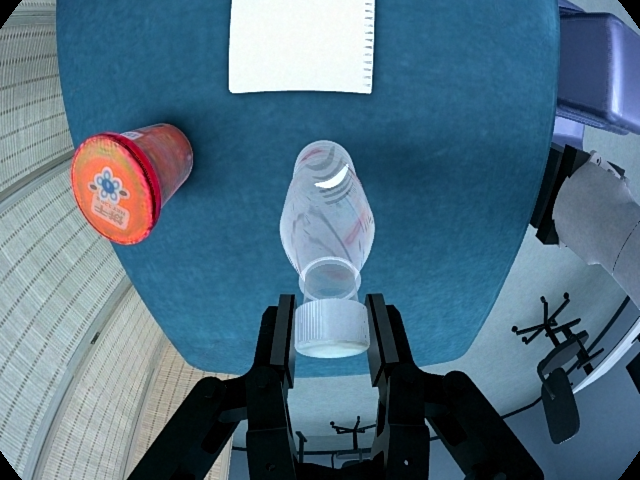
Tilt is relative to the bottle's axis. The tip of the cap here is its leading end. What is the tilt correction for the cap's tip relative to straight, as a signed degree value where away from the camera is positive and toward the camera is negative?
+19°
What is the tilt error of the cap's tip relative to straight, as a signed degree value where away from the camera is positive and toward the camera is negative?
-19°
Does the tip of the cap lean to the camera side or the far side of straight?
It leans to the camera side, by 19°.
